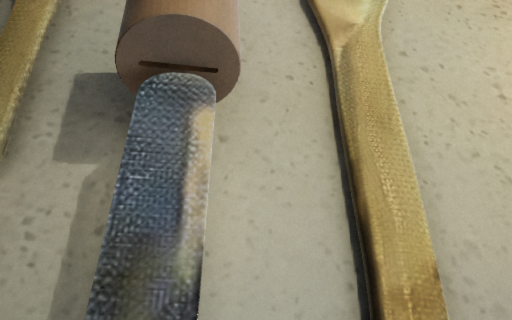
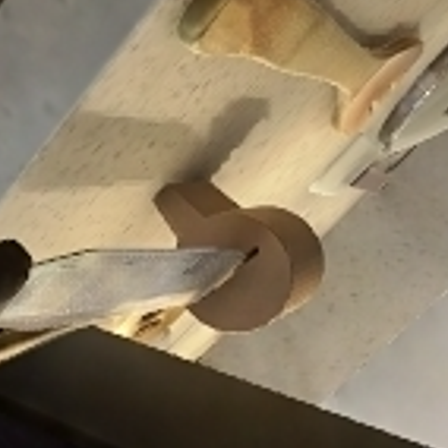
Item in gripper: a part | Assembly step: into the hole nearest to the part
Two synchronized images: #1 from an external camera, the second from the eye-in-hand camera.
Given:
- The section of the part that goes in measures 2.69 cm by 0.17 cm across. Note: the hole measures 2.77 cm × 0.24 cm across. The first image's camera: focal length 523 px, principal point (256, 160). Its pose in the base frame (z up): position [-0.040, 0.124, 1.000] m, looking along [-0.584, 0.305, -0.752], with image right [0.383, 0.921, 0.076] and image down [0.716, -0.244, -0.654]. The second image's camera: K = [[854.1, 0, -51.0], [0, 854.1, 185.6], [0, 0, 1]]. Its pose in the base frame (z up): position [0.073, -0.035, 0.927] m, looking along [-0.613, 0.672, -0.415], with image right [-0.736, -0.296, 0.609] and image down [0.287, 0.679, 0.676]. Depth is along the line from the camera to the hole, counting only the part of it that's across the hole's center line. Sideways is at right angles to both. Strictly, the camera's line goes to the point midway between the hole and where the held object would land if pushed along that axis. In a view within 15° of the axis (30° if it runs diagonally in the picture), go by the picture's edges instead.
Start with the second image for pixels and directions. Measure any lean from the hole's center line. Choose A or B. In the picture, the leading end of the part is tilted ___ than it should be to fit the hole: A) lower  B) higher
A
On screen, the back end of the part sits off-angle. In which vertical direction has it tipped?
Up
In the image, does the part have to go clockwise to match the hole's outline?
Yes.
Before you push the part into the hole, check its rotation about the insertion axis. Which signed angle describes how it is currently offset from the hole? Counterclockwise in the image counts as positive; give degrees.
+6°
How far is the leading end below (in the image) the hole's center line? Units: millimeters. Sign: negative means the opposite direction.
0
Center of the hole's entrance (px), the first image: (178, 67)
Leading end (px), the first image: (178, 73)
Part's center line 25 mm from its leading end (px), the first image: (172, 127)
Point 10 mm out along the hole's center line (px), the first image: (177, 86)
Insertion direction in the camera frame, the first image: [-0.04, -0.76, 0.65]
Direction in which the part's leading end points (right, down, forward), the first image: [-0.01, -0.78, 0.62]
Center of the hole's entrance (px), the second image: (229, 272)
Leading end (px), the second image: (225, 274)
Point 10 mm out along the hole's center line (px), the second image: (220, 276)
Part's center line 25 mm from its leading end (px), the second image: (200, 279)
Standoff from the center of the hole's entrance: 3 mm
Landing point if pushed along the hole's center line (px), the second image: (228, 273)
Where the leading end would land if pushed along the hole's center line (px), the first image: (179, 67)
